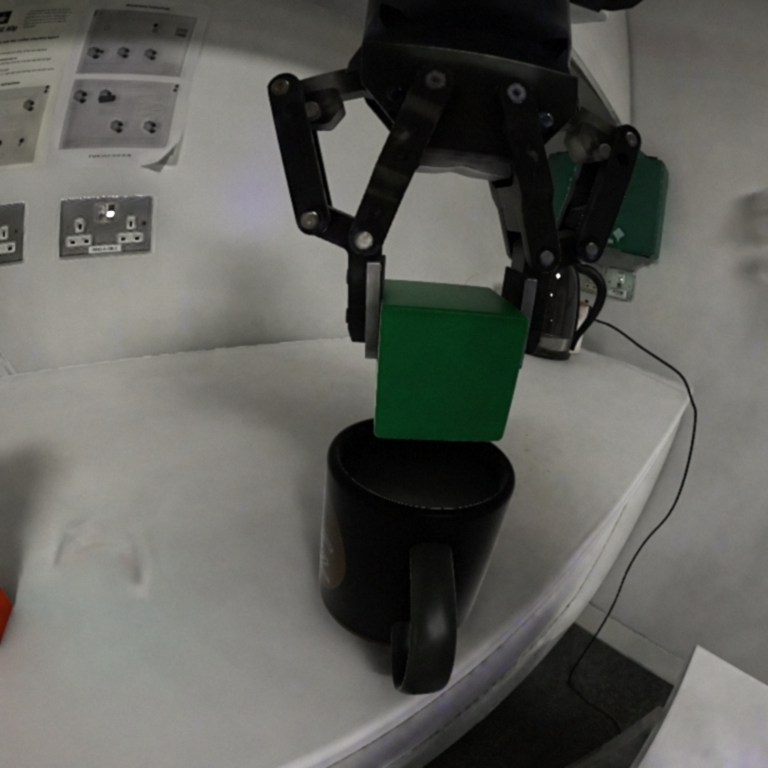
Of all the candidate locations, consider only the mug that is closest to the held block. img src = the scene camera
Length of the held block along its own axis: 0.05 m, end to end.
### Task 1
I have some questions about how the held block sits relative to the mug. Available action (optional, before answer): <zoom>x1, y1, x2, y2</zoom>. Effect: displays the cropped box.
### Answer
<zoom>290, 220, 640, 570</zoom>
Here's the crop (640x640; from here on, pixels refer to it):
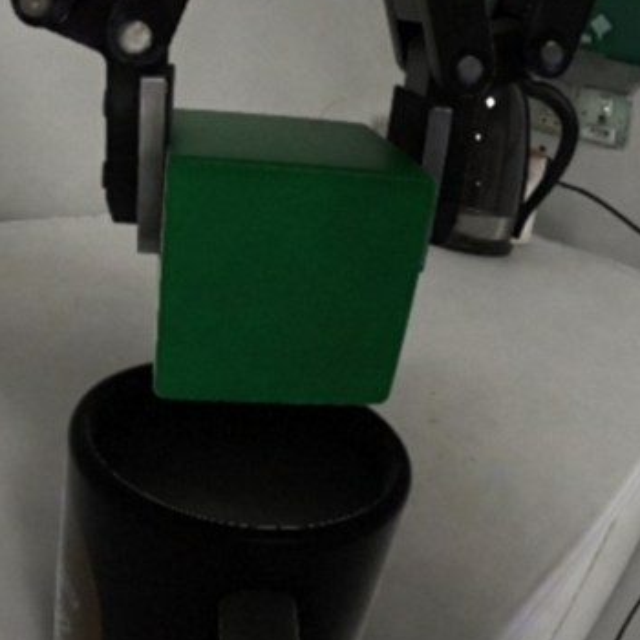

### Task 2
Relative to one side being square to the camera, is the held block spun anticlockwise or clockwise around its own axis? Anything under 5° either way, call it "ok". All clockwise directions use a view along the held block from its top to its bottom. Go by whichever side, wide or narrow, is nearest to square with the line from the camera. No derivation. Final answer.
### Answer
Anticlockwise

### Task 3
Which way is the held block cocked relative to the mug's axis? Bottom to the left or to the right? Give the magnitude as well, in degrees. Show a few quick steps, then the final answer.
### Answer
Bottom at (260, 345)
50 mm back along its center line: (286, 134)
If it were straight, that would be at (294, 132)
The difference has a component of 7.4 px to the left
At about 4.74 px/mm, that's 7.4 / 4.74 = 1.6 mm
Its top leans asin(1.6 / 50) = 2° that way, so its bottom points to the right
=> Right, 2°

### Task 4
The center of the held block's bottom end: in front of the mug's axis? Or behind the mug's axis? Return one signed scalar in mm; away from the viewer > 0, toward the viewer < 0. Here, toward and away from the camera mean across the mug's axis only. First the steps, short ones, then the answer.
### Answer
Bottom at (260, 345), mug at (244, 428)
Gap along the axis ≈ 22.8 mm
Pushed straight in, it lands at (244, 429)
Its miss has a component of 0.8 px toward the viewer
Scale that way ≈ 1.97 px/mm
Offset = 0.8 / 1.97 = 0.4 mm
=> -0.4

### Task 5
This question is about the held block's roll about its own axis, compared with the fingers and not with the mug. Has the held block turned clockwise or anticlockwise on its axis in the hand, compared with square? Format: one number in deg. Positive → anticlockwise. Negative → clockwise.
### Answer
+1

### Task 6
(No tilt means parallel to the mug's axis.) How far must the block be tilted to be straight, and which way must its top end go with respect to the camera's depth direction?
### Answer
7 degrees, top end away from the camera

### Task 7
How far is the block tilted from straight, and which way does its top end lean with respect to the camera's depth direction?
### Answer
7 degrees, top end toward the camera
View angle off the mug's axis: 61°
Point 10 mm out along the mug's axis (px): (251, 393)
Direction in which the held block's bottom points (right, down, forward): [-0.06, 0.90, 0.44]
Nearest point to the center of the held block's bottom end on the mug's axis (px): (259, 345)
